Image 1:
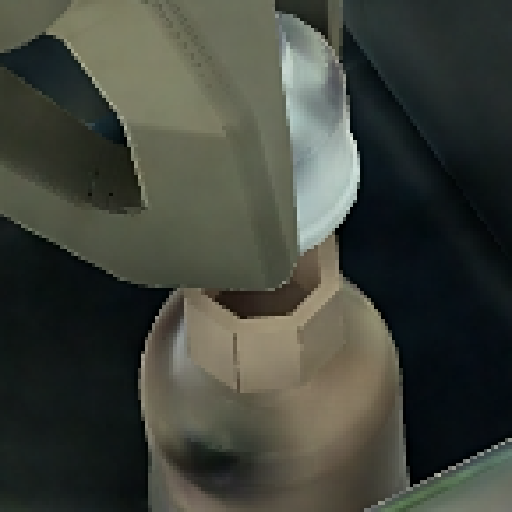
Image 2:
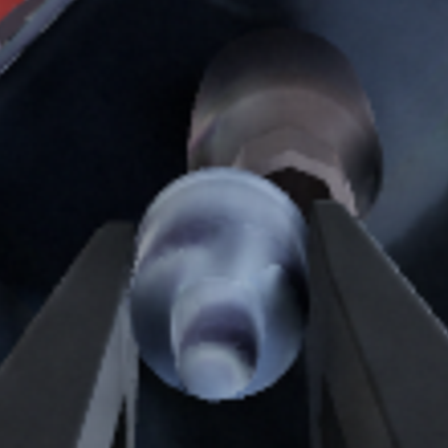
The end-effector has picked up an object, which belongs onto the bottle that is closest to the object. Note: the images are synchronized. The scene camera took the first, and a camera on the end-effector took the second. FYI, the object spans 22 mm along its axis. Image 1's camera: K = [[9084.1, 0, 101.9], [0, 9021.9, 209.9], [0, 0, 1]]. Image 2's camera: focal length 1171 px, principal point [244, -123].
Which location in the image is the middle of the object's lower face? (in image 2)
[224, 253]

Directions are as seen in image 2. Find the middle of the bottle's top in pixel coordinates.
[288, 216]

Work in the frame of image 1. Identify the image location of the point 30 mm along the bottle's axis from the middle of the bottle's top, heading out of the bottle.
[247, 45]

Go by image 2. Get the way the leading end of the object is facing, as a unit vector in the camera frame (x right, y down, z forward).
[0.01, -0.07, 1.00]

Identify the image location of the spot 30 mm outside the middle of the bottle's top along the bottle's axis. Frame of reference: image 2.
[297, 370]

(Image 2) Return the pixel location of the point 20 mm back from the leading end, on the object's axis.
[218, 355]

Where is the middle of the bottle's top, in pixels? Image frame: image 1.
[260, 266]

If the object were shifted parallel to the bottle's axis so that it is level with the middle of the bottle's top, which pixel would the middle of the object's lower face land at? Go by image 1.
[249, 195]

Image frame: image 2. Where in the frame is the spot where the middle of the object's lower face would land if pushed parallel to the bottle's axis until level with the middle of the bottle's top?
[225, 244]

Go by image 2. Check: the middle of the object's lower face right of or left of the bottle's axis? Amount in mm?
Left, 6.0 mm

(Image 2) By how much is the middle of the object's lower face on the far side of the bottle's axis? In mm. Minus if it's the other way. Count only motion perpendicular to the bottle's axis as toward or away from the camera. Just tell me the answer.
+2.9

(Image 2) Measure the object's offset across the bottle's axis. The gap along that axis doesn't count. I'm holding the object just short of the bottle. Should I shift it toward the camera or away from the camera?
I should shift it toward the camera.

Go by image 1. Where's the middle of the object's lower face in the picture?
[248, 179]

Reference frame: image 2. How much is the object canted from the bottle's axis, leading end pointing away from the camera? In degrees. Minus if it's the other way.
0
